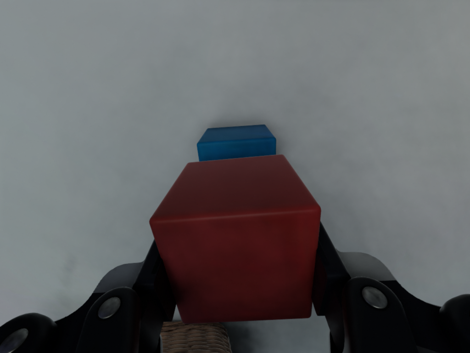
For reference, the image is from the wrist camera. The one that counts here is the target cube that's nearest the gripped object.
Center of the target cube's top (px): [238, 177]
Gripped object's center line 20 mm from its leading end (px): [239, 221]
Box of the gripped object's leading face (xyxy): [186, 153, 284, 237]
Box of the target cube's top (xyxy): [195, 137, 276, 210]
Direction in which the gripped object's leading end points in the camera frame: [0.01, -0.41, 0.91]
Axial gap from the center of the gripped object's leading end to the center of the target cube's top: 24.9 mm
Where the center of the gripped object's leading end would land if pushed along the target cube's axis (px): [238, 180]
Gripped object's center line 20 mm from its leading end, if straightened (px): [239, 222]
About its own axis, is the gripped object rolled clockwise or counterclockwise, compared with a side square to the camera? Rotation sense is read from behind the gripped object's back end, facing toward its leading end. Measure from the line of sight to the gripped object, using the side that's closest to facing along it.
Counterclockwise
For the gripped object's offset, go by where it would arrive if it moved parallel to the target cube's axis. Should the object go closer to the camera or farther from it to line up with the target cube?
Closer
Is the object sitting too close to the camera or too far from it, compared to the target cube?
Too far
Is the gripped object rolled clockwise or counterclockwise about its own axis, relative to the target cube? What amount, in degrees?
2° counterclockwise
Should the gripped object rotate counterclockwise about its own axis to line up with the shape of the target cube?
No
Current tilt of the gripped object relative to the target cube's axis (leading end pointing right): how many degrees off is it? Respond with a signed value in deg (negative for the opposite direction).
0
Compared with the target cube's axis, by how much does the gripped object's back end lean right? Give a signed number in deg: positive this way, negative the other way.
0
